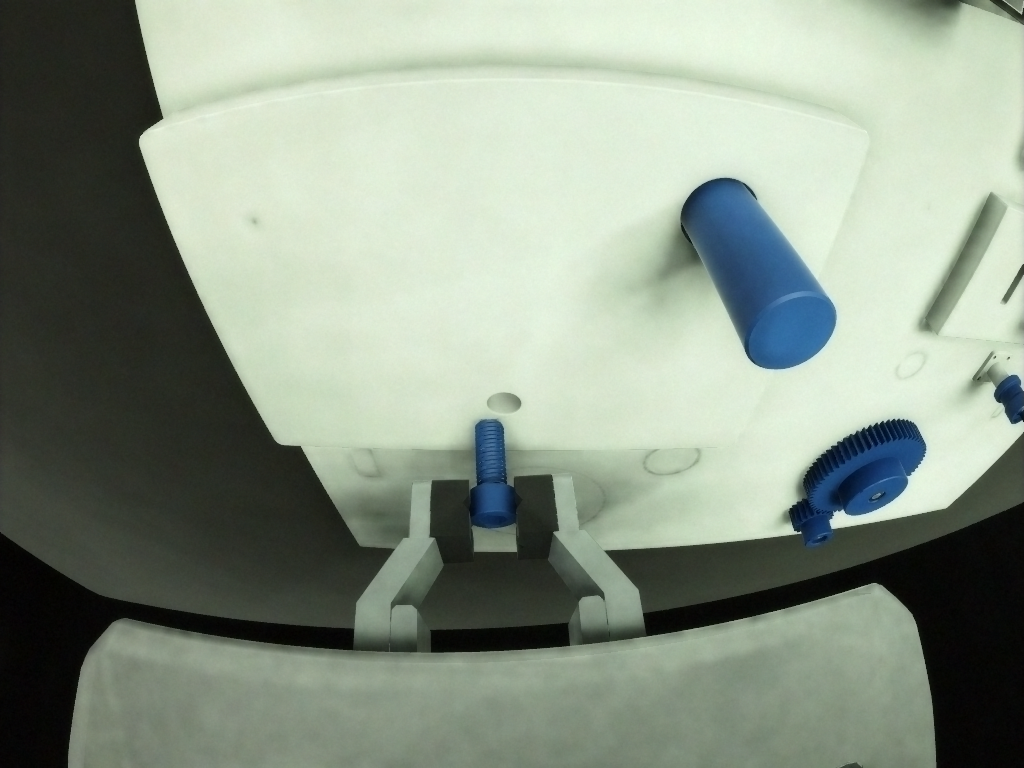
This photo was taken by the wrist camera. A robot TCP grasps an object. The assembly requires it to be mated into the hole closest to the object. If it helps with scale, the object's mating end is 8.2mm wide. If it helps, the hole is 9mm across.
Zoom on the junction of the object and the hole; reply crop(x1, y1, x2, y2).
crop(390, 350, 580, 540)
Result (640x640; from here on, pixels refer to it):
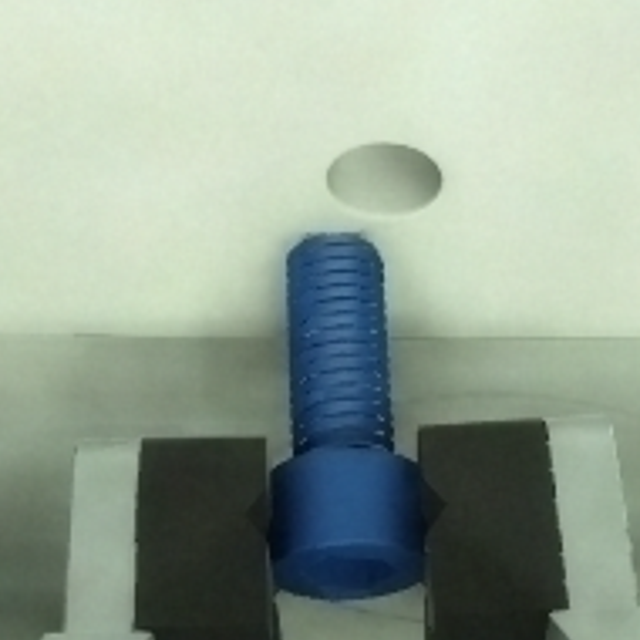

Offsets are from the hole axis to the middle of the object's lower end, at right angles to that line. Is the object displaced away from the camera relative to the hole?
Yes

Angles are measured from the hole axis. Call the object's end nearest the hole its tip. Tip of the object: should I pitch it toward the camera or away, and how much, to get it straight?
Away, 6°

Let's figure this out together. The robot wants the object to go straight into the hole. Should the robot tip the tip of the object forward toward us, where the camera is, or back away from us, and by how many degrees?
Back away from us, 6 degrees.

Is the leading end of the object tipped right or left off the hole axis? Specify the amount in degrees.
4 degrees left

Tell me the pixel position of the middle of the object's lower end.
(334, 258)

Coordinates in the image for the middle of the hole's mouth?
(384, 183)

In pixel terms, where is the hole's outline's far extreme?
(382, 218)

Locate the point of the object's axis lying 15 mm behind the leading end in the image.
(343, 419)

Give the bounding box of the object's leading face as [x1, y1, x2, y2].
[286, 232, 383, 283]

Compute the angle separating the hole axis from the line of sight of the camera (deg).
50

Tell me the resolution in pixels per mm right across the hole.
12.5

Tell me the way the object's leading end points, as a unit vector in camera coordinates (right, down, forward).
[-0.07, -0.81, 0.59]

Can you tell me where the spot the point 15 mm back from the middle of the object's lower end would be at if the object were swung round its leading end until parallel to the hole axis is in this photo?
(329, 410)

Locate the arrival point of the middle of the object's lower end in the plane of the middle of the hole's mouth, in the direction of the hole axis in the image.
(335, 248)
